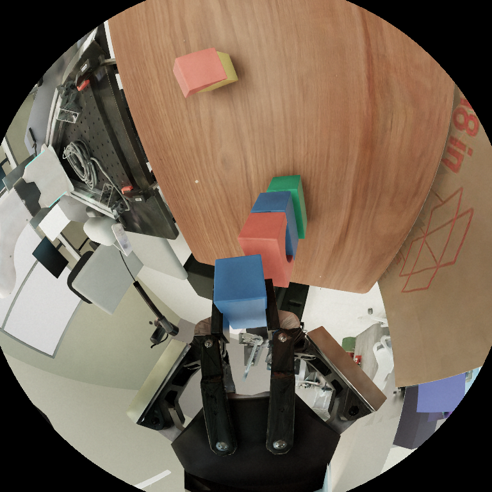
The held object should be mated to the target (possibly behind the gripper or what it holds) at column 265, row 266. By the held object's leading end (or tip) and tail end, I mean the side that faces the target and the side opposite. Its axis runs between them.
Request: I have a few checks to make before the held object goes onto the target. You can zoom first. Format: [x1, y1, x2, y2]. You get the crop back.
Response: [180, 210, 310, 340]
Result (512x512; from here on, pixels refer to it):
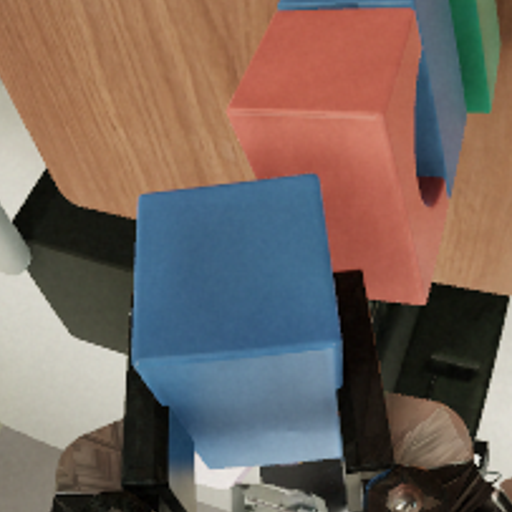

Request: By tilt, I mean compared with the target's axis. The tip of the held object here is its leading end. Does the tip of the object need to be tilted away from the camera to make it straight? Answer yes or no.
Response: no

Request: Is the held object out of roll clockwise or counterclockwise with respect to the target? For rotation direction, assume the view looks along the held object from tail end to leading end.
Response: clockwise

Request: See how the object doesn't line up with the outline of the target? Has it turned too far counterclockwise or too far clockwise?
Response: clockwise

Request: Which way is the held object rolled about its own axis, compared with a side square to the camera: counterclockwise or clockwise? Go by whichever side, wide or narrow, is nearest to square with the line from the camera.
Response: counterclockwise

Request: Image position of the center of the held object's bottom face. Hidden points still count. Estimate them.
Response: (249, 274)

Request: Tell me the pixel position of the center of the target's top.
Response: (337, 221)

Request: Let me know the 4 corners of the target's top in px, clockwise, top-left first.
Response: (220, 110), (383, 115), (427, 308), (304, 292)

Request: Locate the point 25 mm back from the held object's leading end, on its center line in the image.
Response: (258, 399)

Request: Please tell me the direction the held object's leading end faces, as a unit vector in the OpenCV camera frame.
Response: [-0.07, -0.76, 0.65]

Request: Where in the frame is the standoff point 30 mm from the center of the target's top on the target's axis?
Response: (290, 356)

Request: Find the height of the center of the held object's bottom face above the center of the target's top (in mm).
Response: 16.0 mm

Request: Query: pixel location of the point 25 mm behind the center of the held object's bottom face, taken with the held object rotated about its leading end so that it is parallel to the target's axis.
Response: (201, 392)

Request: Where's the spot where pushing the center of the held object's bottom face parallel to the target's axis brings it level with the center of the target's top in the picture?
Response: (276, 208)
